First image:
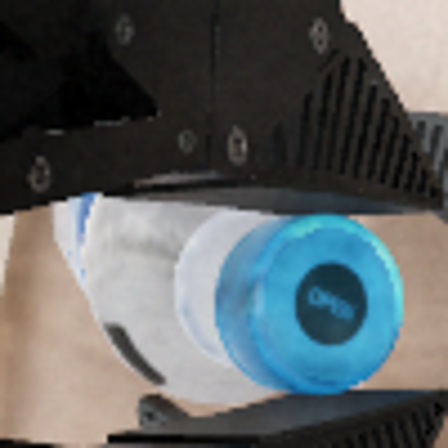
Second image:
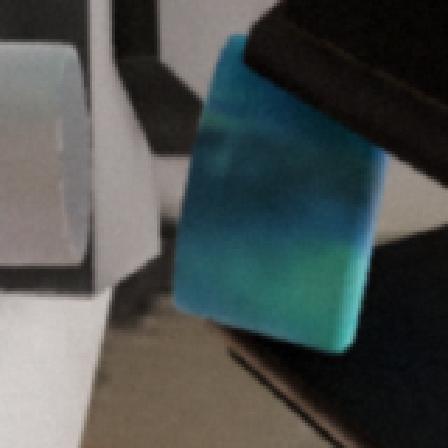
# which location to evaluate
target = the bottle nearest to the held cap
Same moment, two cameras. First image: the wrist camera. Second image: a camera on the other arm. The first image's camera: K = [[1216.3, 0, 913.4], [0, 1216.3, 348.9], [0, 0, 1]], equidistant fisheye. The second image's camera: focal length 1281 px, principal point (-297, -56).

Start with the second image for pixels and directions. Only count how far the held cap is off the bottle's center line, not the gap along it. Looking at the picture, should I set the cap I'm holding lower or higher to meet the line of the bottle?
higher
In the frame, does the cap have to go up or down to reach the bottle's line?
It has to go up in the frame.
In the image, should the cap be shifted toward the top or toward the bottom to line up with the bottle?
Toward the top
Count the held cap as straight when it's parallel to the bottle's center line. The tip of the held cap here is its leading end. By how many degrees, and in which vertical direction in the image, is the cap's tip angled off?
14° up
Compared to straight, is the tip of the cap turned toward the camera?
No
